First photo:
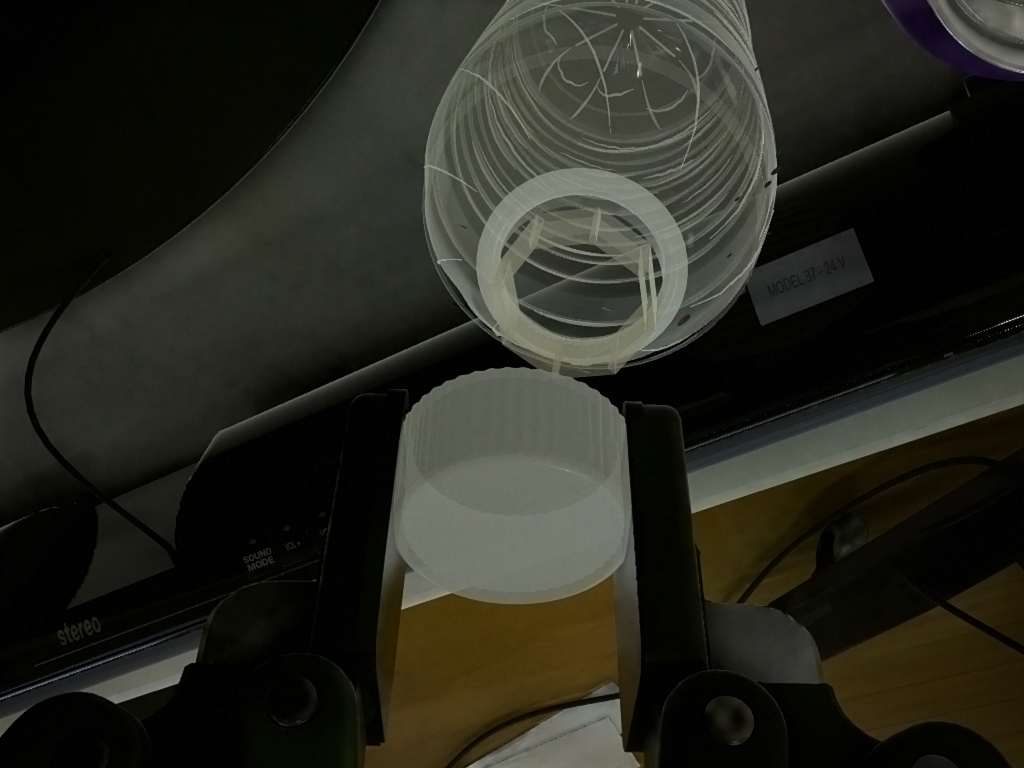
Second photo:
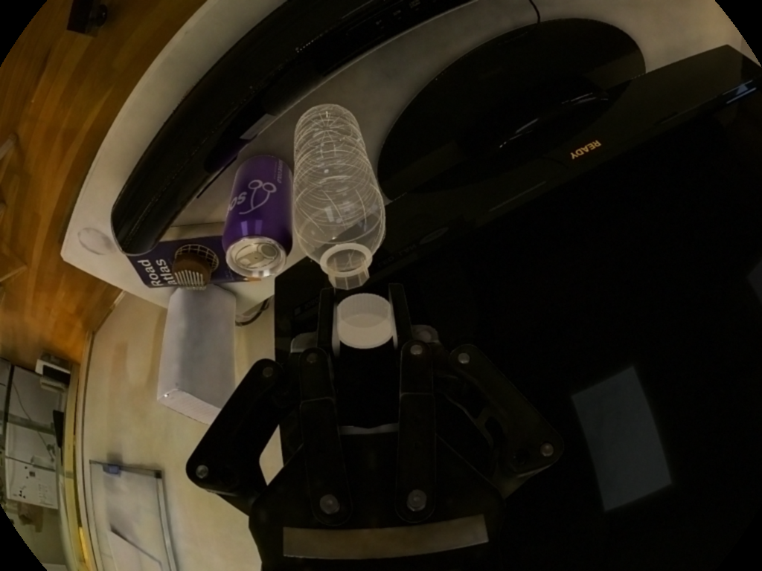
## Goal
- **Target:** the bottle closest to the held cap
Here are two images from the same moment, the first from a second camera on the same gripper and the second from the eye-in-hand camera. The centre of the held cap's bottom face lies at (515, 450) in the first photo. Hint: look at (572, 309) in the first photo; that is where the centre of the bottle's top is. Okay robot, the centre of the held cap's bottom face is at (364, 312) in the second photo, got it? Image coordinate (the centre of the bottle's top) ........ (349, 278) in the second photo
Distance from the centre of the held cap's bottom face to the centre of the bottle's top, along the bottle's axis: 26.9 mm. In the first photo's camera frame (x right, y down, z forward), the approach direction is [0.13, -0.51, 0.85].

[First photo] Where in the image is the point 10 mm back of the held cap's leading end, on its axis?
(513, 514)

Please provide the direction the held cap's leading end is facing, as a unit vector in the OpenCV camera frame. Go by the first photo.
[0.02, -0.70, 0.71]

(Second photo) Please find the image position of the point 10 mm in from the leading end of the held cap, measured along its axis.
(364, 327)

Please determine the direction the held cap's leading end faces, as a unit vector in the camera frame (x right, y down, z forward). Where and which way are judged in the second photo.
[-0.07, -0.69, 0.72]

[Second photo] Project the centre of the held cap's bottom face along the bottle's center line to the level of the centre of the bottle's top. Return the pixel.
(356, 270)

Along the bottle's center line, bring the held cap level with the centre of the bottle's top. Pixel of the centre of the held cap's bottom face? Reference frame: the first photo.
(539, 347)

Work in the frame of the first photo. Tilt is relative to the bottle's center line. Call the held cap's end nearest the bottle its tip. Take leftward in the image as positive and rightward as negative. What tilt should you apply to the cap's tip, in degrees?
-9°

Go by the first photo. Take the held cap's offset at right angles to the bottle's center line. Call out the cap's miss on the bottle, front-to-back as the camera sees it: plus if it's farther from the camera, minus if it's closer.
+7.2 mm

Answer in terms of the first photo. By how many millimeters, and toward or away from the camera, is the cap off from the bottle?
7.2 mm away from the camera.

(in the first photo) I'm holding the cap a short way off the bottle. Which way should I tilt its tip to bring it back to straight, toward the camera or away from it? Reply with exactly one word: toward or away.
away

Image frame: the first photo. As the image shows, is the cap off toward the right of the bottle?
No
